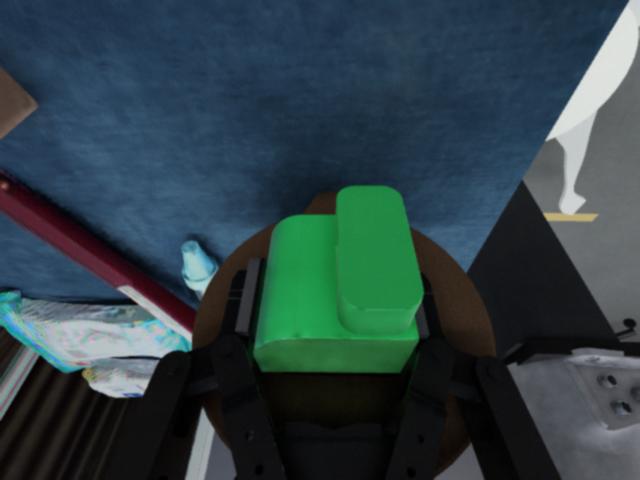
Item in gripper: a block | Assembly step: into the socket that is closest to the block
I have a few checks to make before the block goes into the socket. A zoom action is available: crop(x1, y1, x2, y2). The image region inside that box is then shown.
crop(200, 200, 470, 470)
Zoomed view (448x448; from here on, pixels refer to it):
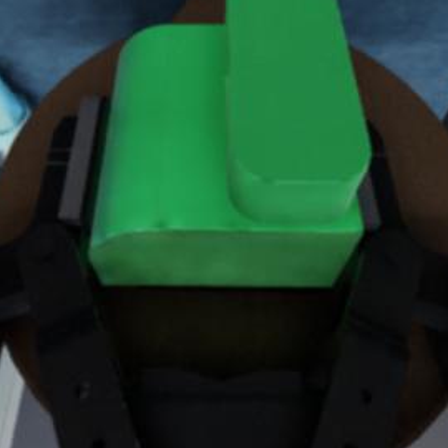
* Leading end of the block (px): [215, 181]
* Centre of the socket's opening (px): [233, 185]
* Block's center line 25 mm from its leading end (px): [216, 137]
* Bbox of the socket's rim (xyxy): [120, 101, 351, 294]
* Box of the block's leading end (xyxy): [101, 100, 332, 287]
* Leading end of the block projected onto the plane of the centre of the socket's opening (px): [215, 184]
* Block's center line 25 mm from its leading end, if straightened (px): [216, 138]
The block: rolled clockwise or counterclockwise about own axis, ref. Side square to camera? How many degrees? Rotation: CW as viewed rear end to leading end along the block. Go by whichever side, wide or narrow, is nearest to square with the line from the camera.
1.4° counterclockwise
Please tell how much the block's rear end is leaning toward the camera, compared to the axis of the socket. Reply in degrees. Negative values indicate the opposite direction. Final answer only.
-0.6
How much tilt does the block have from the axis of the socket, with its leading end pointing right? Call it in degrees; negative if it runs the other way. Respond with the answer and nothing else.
-0.2
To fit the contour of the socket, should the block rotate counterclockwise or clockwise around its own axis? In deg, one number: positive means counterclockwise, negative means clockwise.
-0.8
